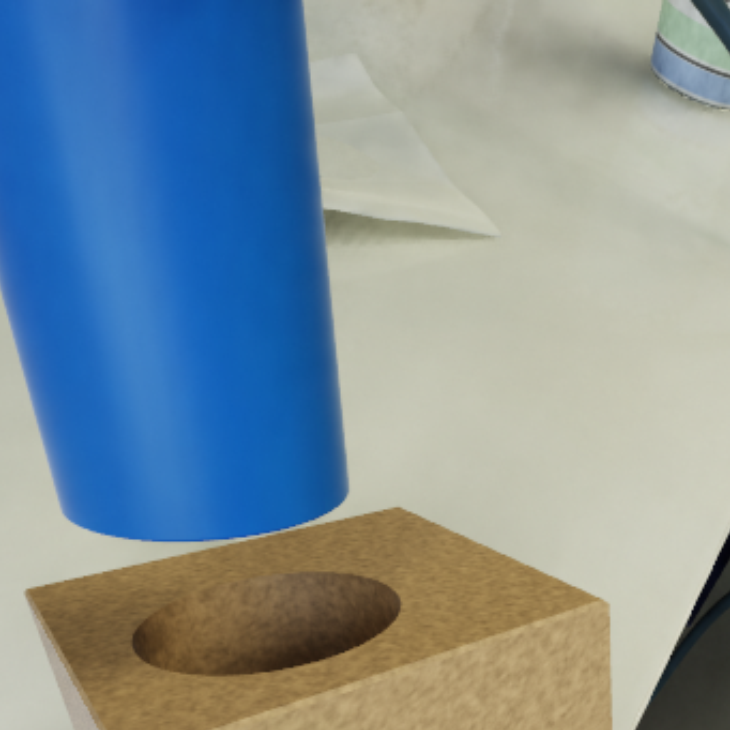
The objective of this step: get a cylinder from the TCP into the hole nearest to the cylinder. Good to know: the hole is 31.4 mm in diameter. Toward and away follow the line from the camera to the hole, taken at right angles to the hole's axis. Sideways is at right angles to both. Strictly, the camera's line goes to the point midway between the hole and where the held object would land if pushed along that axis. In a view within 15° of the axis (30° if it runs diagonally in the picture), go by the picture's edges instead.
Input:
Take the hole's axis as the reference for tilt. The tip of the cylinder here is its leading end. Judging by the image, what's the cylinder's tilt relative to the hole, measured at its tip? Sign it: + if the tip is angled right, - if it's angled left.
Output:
-3°
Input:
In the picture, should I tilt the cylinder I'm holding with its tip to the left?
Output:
No
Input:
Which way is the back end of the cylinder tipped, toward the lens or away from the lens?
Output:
Toward the lens
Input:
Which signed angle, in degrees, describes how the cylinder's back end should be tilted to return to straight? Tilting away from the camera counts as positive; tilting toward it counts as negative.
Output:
+4°
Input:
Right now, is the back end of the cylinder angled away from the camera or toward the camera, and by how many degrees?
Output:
Toward the camera, 4 degrees
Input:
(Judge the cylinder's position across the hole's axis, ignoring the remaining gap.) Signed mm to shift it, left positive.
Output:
-3.3 mm
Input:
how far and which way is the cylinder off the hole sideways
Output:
3.3 mm left
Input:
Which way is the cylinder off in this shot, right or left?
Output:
It's off to the left.
